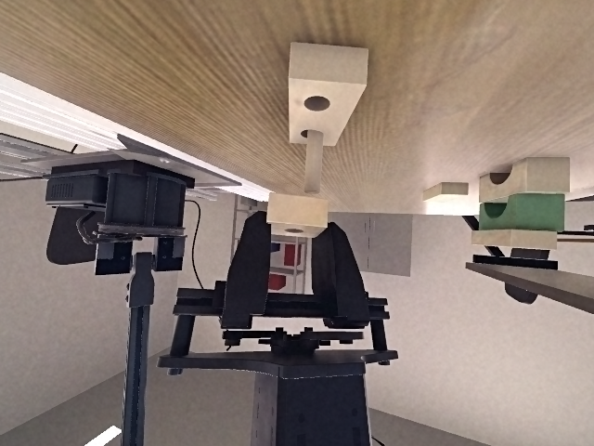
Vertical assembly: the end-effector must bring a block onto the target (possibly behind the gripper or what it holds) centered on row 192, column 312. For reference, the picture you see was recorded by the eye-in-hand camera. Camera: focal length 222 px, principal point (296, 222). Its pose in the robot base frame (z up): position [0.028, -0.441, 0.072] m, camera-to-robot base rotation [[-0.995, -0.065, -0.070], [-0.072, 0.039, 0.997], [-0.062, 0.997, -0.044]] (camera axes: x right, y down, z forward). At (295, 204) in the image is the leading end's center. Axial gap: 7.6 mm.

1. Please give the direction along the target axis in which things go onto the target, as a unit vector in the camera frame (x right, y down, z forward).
[0.06, -1.00, 0.04]
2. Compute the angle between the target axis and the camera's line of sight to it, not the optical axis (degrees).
80 degrees
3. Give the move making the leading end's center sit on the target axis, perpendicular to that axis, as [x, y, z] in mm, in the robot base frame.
[-9.0, 1.5, 0.0]
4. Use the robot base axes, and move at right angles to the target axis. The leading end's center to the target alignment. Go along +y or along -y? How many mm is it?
Hard to tell from this view: probably between 4.0 mm -y and 8.0 mm +y. I'd look again from closer, or from another side.
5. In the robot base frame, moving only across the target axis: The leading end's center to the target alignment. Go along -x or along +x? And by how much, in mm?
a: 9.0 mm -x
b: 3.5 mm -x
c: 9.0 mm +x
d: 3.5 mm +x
a
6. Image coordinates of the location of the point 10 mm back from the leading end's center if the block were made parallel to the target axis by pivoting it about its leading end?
(294, 222)
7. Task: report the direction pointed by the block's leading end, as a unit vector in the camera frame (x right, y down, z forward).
[0.06, -0.97, 0.25]
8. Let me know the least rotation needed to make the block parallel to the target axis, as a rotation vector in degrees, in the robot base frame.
[-12, -1, 0]
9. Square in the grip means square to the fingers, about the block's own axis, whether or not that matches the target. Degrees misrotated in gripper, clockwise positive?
-10°
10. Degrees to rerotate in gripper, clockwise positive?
+10°
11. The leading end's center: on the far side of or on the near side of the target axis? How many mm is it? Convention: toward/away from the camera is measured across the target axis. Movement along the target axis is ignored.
Can't tell exactly from this view: somewhere between 13.0 mm to the near side and 0.0 mm. A closer look or another angle would help.
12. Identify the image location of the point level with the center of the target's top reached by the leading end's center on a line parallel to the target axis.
(296, 191)
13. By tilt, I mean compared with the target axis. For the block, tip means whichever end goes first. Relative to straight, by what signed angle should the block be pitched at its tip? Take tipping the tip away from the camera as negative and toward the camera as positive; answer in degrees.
+12°
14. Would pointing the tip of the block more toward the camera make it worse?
No
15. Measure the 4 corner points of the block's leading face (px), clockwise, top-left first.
(268, 191), (329, 198), (316, 214), (268, 209)
